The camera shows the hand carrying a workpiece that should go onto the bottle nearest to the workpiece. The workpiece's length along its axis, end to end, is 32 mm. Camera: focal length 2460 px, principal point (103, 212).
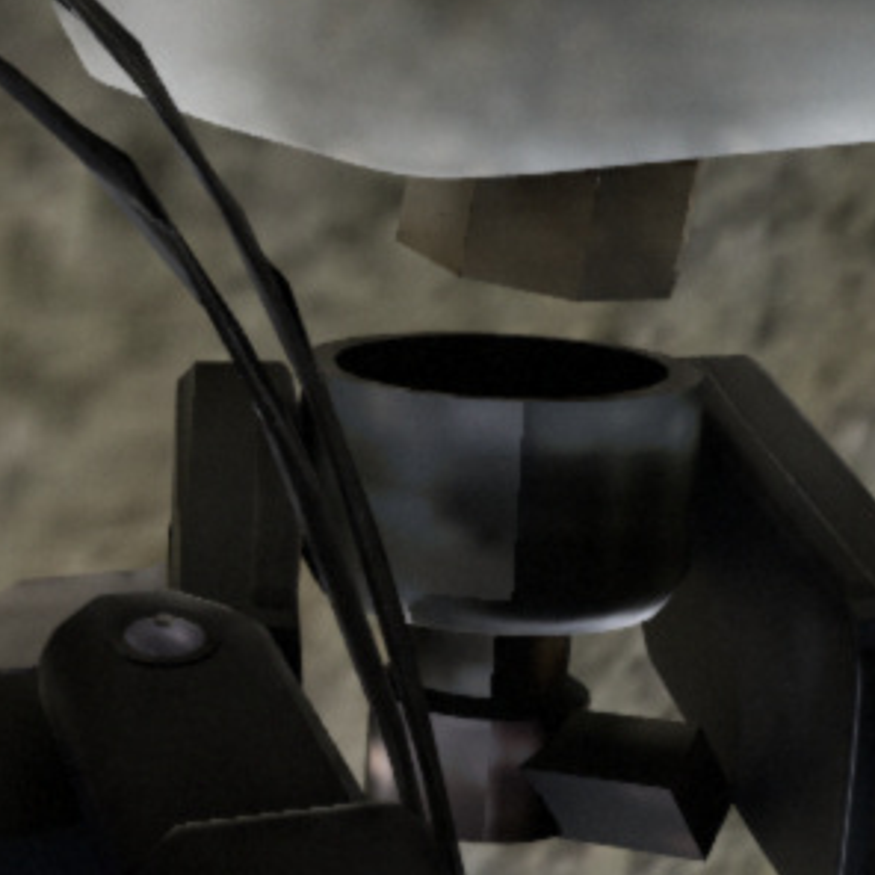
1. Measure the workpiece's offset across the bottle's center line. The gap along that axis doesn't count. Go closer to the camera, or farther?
Farther.
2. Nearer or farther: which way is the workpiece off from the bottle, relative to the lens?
Nearer
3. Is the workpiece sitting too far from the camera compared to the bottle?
No
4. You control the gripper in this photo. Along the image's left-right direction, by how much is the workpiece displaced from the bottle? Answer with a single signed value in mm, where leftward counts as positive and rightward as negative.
+1.3 mm
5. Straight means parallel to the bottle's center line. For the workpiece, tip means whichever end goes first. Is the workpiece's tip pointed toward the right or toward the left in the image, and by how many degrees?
Toward the left, 6°
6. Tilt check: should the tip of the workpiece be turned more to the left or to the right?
right
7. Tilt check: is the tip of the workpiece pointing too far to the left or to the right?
left
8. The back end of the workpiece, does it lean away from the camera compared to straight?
No
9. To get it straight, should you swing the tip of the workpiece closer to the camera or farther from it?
closer
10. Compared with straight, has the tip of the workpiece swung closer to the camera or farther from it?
farther
